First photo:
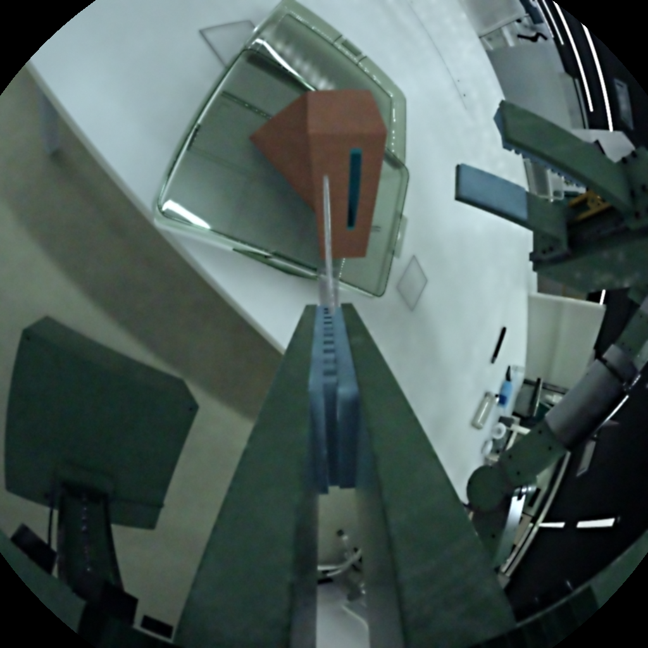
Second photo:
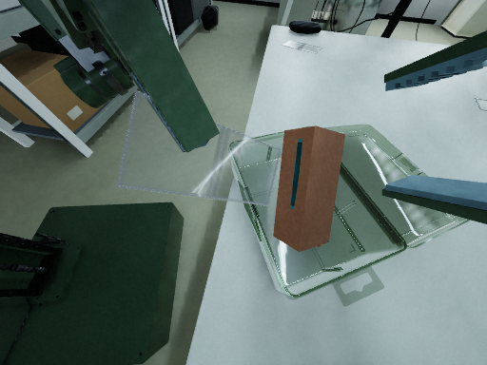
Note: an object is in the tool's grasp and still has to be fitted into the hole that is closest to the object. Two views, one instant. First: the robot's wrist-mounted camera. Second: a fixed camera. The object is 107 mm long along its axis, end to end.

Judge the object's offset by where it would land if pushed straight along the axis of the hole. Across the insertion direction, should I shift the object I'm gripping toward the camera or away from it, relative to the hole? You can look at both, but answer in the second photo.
I should shift it toward the camera.

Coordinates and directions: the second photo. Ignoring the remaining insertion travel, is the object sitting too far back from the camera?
Yes.

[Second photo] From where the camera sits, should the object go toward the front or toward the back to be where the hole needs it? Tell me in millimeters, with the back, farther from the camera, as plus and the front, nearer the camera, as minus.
-13.9 mm

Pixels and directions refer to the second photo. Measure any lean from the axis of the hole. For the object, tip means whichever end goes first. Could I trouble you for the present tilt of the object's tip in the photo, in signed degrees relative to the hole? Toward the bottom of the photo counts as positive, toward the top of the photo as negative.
+10°

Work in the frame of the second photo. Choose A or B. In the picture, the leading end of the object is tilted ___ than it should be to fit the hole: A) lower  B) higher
A

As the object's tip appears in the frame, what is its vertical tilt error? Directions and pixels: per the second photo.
Tip tilted down

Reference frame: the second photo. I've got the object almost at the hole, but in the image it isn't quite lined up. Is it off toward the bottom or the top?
bottom

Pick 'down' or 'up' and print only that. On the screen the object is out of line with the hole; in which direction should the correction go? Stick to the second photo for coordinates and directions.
up
